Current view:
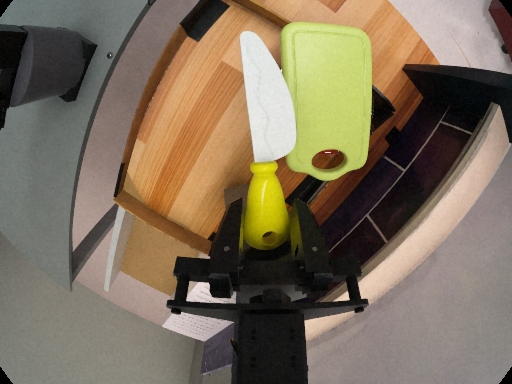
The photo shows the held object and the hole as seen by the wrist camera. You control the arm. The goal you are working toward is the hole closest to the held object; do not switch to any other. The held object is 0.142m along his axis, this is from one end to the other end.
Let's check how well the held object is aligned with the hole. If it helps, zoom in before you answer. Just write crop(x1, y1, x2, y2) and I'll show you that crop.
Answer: crop(180, 70, 420, 310)
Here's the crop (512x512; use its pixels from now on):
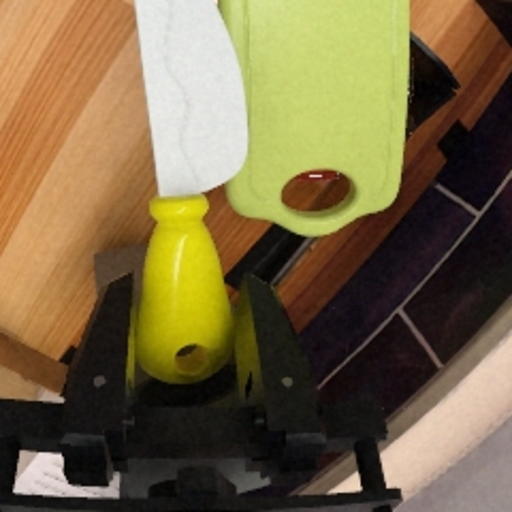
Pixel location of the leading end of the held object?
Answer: (187, 380)
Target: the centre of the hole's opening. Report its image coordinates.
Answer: (186, 387)
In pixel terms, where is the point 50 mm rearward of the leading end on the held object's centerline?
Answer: (181, 229)
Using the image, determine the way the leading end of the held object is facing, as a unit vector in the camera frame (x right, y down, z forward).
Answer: [0.05, 0.96, 0.28]
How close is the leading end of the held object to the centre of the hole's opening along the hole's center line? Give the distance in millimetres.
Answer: 1.6 mm
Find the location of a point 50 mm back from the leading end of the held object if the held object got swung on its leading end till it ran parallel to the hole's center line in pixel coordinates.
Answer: (164, 242)
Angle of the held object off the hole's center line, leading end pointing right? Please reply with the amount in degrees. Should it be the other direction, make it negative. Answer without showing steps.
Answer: -6
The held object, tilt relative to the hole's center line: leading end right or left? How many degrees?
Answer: Left, 6°
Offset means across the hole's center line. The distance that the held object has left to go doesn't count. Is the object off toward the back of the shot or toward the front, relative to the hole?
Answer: Toward the back
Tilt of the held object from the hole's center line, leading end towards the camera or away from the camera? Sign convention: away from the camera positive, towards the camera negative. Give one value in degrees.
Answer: -11
